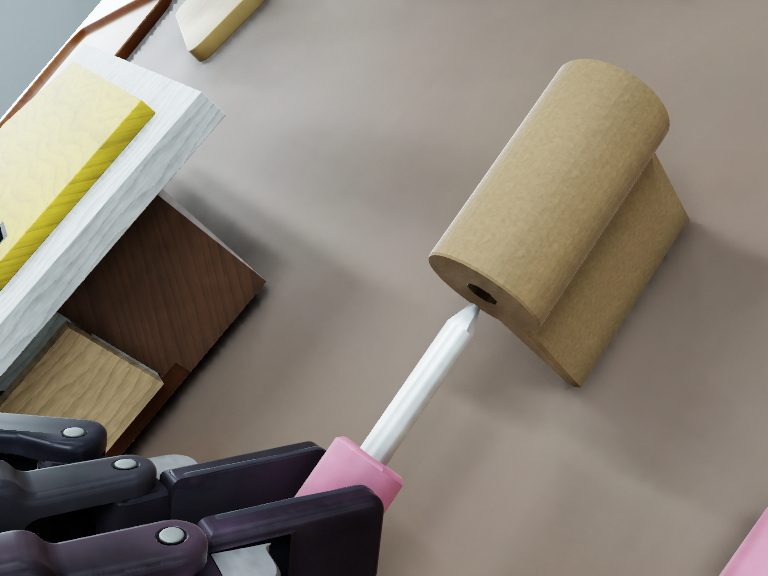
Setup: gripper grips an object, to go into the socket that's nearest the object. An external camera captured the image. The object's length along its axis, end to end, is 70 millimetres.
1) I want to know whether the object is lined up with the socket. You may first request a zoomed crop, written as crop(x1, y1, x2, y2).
crop(390, 260, 540, 410)
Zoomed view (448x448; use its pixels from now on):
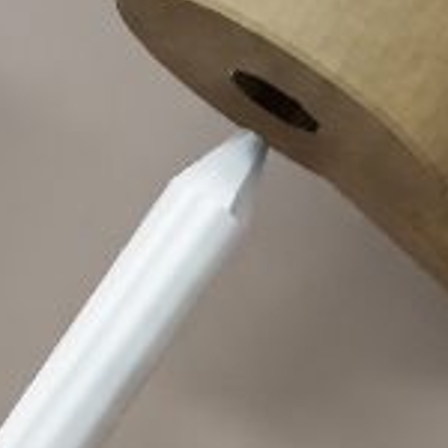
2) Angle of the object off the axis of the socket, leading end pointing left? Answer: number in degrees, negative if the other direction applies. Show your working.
Leading end at (257, 136)
20 mm back along its center line: (114, 345)
If it were straight, that would be at (115, 346)
The difference has a component of 0.6 px left
At about 13.07 px/mm, that's 0.6 / 13.07 = 0.0 mm
Its tail end leans asin(0.0 / 20) = 0° that way
So: 0
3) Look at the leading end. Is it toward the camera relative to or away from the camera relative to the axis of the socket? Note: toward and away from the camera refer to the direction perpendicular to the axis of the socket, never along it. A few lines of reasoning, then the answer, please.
Leading end at (257, 136), socket at (274, 101)
Gap along the axis ≈ 2.4 mm
Pushed straight in, it lands at (274, 111)
Its miss has a component of 8.2 px away from the camera
Scale that way ≈ 2.95 px/mm
Offset = 8.2 / 2.95 = 2.8 mm
So: Away
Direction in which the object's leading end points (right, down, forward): [0.57, -0.80, 0.17]
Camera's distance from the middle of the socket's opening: 16.9 cm
